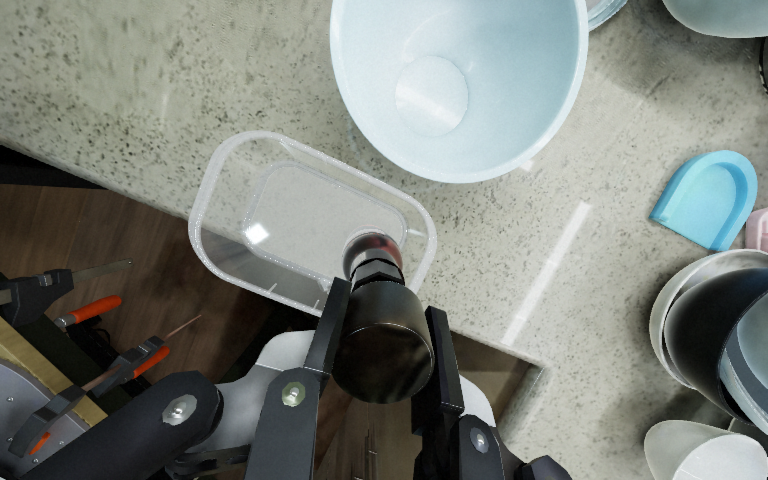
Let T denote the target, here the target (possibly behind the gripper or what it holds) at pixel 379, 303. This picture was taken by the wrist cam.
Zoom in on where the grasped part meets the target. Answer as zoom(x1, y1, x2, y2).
zoom(260, 220, 430, 390)
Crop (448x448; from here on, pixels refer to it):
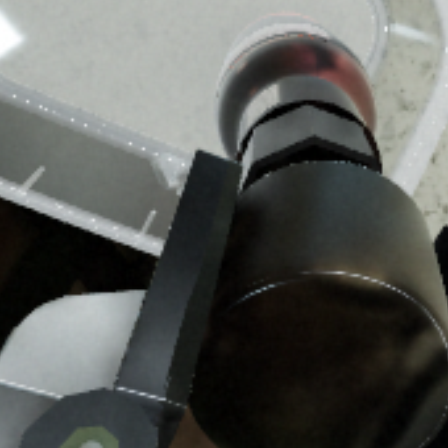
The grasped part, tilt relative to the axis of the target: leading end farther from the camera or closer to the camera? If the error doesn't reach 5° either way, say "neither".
closer
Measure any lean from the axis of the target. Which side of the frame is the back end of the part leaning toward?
Left
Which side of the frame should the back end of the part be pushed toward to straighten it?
Right
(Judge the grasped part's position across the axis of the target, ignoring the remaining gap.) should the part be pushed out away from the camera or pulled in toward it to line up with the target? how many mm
pulled in toward the camera, 3.1 mm
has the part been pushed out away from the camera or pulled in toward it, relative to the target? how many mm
pushed out away from the camera, 3.1 mm
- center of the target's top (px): [315, 219]
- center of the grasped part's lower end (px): [323, 255]
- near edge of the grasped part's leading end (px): [305, 159]
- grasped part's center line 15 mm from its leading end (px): [323, 325]
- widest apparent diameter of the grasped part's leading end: 215 px
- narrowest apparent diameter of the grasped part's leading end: 181 px
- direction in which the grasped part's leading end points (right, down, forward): [0.00, -0.33, 0.95]
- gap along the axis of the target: 0.0068 m
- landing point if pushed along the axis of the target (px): [320, 236]
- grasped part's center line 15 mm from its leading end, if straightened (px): [332, 307]
